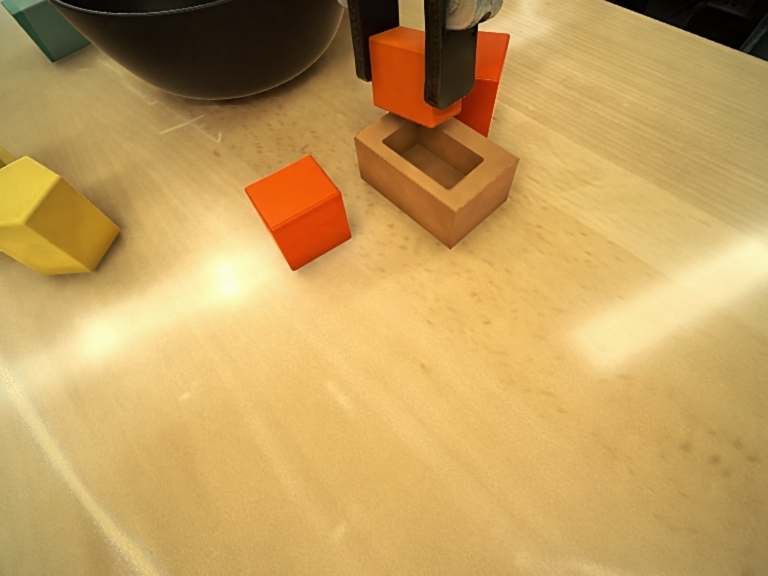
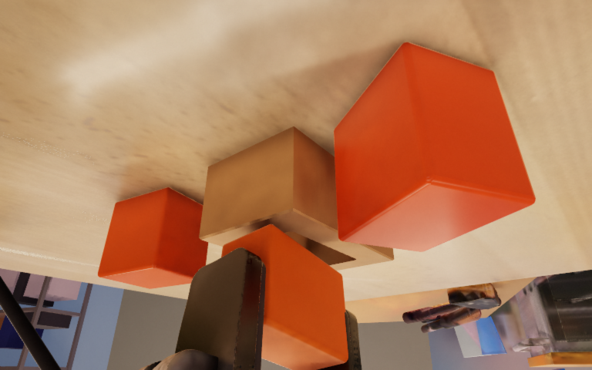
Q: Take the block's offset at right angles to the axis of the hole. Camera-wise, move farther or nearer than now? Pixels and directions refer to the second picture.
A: Farther
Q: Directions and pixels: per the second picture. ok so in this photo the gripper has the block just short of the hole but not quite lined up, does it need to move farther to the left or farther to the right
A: farther to the right
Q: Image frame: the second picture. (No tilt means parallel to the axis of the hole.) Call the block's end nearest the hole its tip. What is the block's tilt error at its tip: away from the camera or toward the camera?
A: The tip is off by 15° away from the camera.
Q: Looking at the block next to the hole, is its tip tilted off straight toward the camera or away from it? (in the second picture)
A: Its tip is tilted off away from the camera.
